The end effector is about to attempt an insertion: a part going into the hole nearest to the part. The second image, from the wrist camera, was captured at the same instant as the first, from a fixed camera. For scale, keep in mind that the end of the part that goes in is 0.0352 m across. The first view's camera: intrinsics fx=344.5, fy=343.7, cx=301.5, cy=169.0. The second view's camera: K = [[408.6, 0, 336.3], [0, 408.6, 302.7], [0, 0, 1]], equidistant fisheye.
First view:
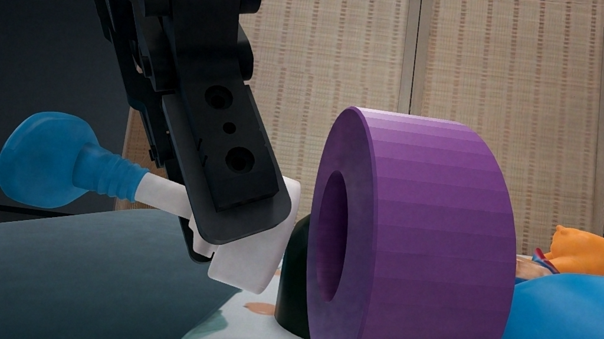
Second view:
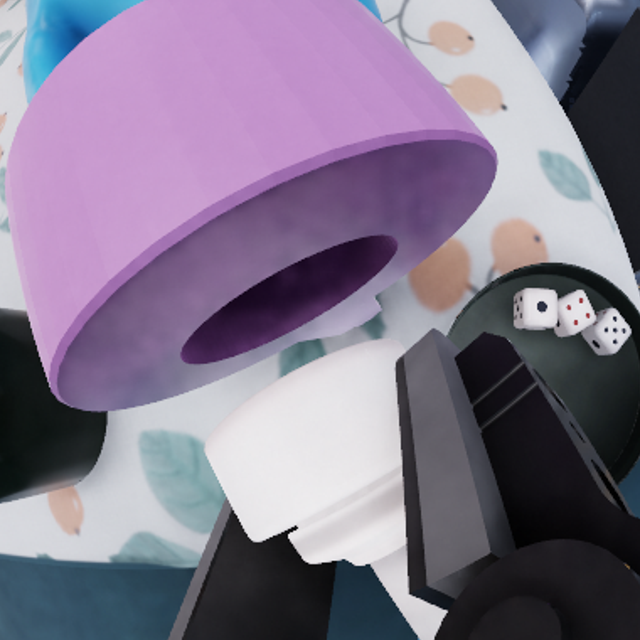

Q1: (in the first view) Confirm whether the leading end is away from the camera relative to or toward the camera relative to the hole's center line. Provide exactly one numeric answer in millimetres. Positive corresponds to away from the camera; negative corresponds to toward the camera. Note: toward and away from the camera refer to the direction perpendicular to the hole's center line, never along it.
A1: 6.5
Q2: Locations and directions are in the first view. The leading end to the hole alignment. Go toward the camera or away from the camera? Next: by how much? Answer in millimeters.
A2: 6.5 mm toward
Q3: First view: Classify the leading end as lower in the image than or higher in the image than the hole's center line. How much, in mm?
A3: 2.1 mm lower
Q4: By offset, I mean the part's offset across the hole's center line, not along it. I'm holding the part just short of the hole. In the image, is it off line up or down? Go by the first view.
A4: down
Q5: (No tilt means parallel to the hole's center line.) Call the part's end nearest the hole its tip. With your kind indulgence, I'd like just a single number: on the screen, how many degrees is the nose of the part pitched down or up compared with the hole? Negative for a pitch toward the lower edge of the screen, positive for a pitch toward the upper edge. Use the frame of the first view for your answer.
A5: -14°
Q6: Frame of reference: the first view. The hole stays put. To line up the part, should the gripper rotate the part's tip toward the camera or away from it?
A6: Rotate the tip 6° toward the camera.
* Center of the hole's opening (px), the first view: (329, 233)
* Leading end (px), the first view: (278, 236)
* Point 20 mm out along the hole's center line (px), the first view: (260, 227)
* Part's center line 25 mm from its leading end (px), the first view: (198, 207)
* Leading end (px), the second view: (307, 405)
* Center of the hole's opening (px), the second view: (293, 306)
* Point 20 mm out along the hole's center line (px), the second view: (358, 421)
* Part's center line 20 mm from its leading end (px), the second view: (373, 514)
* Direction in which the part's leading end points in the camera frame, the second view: [-0.50, -0.75, 0.42]
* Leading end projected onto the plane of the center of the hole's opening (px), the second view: (264, 328)
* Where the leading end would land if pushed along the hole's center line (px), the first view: (324, 240)
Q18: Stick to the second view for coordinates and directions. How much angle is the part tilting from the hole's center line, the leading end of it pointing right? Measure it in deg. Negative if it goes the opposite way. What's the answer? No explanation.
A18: -1
